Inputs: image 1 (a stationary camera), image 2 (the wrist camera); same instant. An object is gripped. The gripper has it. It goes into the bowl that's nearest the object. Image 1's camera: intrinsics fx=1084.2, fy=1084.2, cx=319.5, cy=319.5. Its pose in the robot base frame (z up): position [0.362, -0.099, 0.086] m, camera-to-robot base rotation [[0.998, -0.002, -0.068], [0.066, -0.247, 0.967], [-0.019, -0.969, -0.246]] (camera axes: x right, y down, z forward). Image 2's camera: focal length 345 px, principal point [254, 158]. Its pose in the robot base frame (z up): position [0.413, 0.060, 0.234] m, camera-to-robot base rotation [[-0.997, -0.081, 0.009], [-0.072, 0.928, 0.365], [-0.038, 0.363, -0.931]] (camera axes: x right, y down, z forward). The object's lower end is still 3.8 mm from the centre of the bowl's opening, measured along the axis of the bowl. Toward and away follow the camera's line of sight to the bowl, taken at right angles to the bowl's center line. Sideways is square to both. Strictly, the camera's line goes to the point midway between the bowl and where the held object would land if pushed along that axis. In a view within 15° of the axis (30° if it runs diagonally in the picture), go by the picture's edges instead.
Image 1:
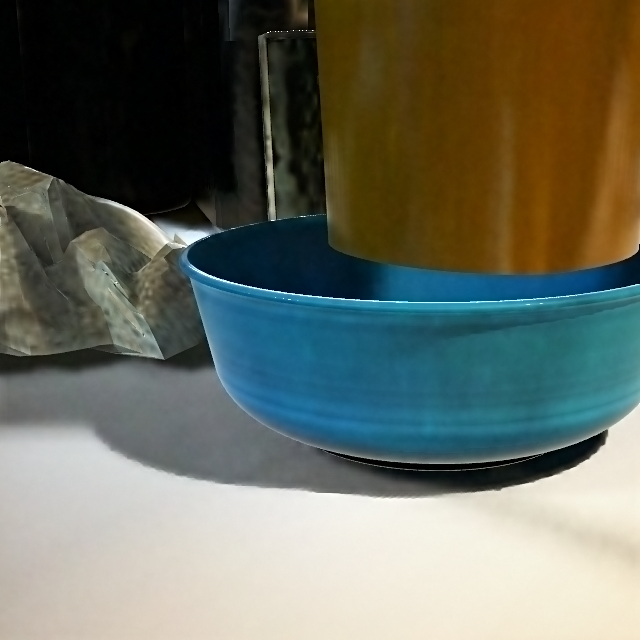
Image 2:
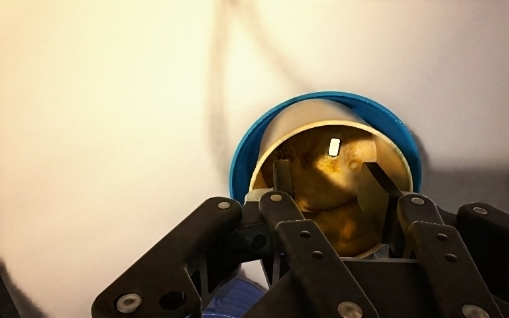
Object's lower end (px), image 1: [480, 247]
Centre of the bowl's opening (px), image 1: [432, 246]
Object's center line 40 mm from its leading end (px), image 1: [484, 53]
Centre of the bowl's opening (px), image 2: [323, 187]
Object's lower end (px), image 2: [314, 153]
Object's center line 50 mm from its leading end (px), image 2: [327, 195]
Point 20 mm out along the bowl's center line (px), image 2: [329, 202]
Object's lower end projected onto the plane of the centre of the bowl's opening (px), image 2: [313, 151]
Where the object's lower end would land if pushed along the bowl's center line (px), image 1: [480, 265]
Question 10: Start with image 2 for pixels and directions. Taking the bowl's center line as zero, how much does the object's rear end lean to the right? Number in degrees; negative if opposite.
-1
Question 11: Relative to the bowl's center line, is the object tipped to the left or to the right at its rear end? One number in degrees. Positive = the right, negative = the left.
-1
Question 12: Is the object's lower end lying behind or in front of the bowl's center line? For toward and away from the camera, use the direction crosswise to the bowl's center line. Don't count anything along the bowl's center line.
In front
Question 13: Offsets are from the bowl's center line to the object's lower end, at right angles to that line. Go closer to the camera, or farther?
Farther.
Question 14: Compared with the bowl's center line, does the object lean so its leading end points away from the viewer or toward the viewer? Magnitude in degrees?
Toward, 1°
